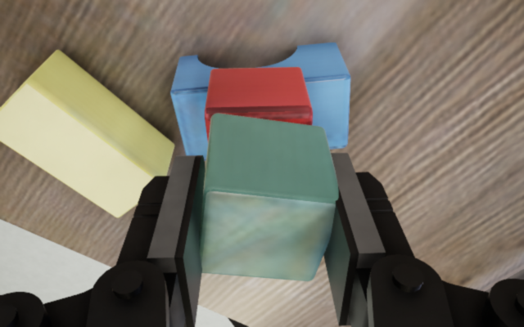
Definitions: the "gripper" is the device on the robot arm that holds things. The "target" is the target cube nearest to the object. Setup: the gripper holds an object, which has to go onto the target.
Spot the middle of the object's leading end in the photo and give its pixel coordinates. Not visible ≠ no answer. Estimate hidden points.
(260, 160)
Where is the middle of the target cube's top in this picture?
(260, 157)
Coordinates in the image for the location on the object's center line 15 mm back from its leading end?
(262, 198)
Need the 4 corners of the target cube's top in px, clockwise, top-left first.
(203, 115), (315, 112), (309, 194), (212, 196)
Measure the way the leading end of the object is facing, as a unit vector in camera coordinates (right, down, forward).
[-0.03, -0.64, 0.77]
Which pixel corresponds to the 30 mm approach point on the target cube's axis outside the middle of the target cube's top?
(263, 234)
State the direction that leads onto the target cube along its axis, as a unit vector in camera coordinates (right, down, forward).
[-0.02, -0.59, 0.81]
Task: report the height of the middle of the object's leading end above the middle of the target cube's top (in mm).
1.3
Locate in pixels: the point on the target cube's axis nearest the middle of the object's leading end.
(260, 160)
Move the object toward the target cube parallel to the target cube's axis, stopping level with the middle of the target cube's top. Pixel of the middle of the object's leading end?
(260, 158)
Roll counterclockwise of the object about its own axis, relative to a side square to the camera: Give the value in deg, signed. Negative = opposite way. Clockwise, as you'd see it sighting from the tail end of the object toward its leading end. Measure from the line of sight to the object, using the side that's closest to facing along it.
-11.8
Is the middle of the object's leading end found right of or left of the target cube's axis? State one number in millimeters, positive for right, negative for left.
0.1
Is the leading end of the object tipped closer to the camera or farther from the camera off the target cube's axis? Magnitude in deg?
3.7° closer
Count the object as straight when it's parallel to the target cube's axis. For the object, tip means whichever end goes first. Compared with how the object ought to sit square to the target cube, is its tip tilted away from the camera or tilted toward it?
Toward it
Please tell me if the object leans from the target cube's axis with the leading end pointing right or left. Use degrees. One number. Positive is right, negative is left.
-0.1
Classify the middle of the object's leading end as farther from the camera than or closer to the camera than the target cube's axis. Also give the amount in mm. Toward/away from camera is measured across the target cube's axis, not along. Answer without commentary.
0.3 mm farther
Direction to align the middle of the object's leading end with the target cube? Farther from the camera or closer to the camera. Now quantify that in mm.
0.3 mm closer
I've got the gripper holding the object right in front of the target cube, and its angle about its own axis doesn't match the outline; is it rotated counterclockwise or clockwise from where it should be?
It's rotated 10.8° clockwise from where it should be.
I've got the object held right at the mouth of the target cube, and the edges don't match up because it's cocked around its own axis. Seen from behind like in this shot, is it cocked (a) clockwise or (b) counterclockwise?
a
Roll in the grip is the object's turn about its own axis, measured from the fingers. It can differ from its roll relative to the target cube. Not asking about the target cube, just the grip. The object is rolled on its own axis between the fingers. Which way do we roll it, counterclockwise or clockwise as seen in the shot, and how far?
Counterclockwise, 10.2°
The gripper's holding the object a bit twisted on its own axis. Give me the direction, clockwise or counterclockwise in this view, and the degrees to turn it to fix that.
Counterclockwise, 10.2°
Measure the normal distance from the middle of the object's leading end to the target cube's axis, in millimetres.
0.3
